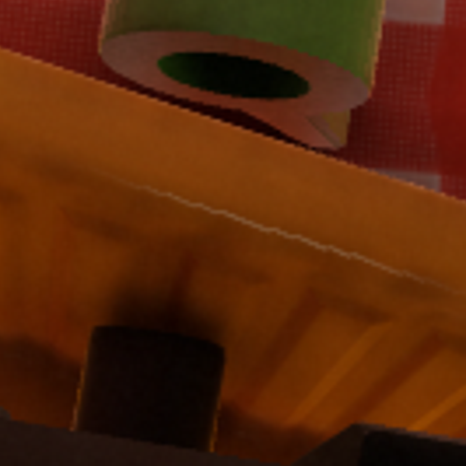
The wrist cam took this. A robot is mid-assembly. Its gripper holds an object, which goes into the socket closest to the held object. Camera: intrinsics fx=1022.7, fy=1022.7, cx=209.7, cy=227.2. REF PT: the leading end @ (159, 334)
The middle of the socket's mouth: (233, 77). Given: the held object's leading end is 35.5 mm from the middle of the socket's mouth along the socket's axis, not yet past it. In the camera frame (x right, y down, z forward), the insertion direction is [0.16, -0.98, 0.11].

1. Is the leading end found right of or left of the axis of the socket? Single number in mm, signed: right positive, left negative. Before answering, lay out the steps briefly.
Leading end at (159, 334), socket at (233, 77)
Gap along the axis ≈ 35.5 mm
Pushed straight in, it lands at (202, 83)
Its miss has a component of 29.5 px left
Scale that way ≈ 7.28 px/mm
Offset = 29.5 / 7.28 = 4.1 mm
Final answer: -4.1

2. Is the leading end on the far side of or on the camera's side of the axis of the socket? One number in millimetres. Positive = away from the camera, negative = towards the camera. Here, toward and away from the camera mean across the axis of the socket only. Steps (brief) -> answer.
Leading end at (159, 334), socket at (233, 77)
Gap along the axis ≈ 35.5 mm
Pushed straight in, it lands at (202, 83)
Its miss has a component of 10.8 px away from the camera
Scale that way ≈ 1.87 px/mm
Offset = 10.8 / 1.87 = 5.8 mm
Final answer: 5.8

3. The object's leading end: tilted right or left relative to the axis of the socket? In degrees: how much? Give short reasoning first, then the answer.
Leading end at (159, 334)
10 mm back along its center line: (147, 408)
If it were straight, that would be at (147, 407)
The difference has a component of 0.3 px right
At about 7.43 px/mm, that's 0.3 / 7.43 = 0.0 mm
Its tail end leans asin(0.0 / 10) = 0° that way
Final answer: 0°
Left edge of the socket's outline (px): (156, 64)
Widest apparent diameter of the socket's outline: 156 px
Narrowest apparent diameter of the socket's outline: 41 px
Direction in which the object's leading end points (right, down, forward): [0.16, -0.97, 0.17]
